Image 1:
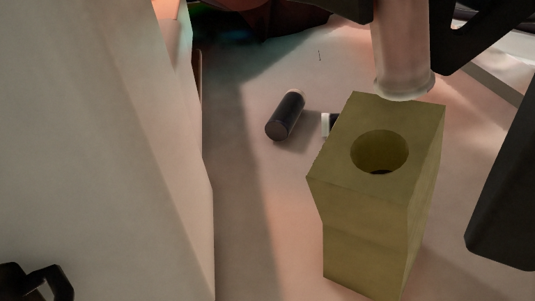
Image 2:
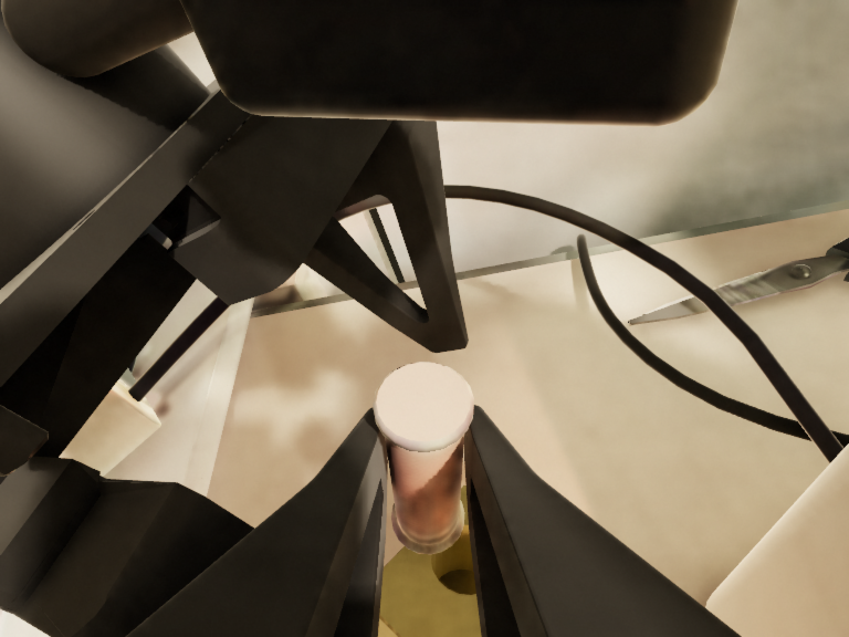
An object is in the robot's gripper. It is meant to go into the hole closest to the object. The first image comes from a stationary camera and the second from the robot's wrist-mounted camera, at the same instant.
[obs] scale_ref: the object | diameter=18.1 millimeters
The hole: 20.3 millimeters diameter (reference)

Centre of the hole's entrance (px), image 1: (378, 150)
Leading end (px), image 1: (403, 85)
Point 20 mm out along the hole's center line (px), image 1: (374, 113)
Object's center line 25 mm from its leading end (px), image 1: (397, 9)
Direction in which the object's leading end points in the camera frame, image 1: [0.29, 0.72, 0.63]
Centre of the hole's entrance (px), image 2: (466, 557)
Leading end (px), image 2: (428, 518)
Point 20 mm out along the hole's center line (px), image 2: (470, 518)
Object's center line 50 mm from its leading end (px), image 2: (423, 408)
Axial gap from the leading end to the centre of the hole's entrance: 24.9 mm
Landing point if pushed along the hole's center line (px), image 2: (428, 567)
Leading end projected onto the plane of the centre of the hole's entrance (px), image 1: (404, 135)

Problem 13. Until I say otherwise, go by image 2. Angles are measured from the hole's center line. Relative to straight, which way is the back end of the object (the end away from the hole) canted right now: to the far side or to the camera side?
Camera side

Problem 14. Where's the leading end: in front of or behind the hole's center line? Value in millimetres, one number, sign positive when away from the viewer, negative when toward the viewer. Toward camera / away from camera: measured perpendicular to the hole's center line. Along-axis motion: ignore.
-3.6

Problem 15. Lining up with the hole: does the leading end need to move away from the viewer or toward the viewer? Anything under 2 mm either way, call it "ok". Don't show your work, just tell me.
Away

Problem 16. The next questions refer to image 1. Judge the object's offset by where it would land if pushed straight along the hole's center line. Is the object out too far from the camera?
Yes
